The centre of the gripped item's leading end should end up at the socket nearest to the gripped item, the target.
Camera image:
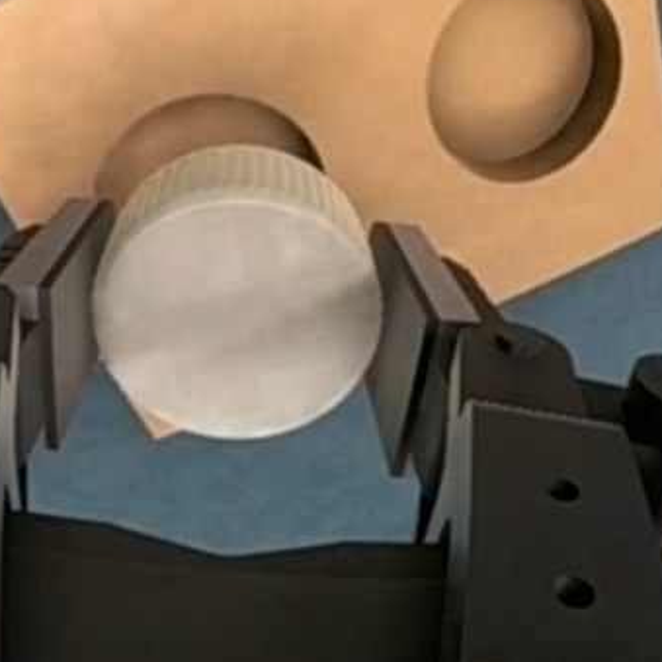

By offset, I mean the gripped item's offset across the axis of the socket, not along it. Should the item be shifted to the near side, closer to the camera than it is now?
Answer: Yes
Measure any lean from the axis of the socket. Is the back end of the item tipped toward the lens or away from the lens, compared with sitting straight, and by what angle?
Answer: Toward the lens, 7°
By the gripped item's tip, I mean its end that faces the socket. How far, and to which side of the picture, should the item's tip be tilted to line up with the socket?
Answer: 7° to the left
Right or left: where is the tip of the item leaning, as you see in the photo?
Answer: right
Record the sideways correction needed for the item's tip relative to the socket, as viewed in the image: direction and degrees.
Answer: Left, 7°
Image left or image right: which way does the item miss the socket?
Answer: Image right
